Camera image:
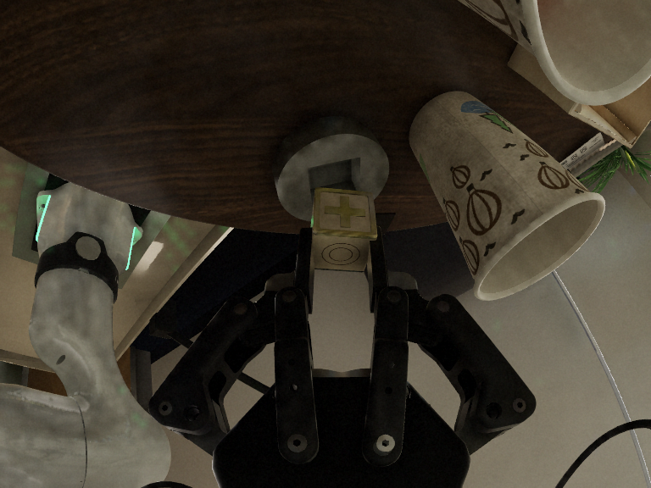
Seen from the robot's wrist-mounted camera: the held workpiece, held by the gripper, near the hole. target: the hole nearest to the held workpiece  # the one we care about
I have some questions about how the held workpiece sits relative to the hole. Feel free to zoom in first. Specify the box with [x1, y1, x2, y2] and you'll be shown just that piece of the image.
[220, 90, 410, 280]
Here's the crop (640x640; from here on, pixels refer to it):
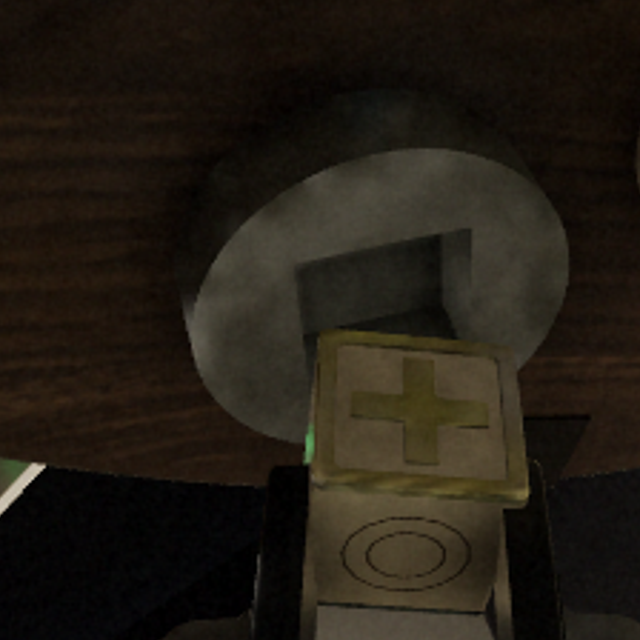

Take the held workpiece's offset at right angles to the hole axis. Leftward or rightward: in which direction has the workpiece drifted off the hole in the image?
Leftward

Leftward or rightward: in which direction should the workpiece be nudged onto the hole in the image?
Rightward

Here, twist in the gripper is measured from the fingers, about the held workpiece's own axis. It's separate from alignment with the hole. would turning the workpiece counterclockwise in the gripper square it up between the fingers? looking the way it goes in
yes

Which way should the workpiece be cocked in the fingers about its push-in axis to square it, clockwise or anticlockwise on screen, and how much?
anticlockwise, 8°

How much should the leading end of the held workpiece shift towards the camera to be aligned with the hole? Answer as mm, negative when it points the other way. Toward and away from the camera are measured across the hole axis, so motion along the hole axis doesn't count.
-12

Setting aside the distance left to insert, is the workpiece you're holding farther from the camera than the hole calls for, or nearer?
Nearer

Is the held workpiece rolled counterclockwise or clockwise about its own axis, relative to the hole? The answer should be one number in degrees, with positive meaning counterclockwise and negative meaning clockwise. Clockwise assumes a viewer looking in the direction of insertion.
-9

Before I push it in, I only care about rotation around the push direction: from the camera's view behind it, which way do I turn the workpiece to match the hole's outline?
Counterclockwise

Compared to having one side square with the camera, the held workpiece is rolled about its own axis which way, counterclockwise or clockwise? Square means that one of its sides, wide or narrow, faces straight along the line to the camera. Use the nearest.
clockwise

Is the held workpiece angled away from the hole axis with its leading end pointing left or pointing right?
right

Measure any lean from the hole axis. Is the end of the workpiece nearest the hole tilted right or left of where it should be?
right

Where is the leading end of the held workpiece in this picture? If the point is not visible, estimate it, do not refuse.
[403, 403]

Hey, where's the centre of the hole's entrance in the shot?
[387, 315]

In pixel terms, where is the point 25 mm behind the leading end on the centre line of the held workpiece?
[405, 532]

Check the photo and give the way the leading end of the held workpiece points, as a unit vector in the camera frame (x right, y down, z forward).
[0.01, -0.81, 0.58]

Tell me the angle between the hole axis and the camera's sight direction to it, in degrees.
46°

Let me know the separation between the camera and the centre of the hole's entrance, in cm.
20.6 cm

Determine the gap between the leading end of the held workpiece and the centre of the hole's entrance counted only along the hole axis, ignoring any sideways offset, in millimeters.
31 mm

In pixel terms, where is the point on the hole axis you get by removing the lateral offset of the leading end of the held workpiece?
[439, 437]

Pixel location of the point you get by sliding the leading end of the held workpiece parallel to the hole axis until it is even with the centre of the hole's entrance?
[352, 279]
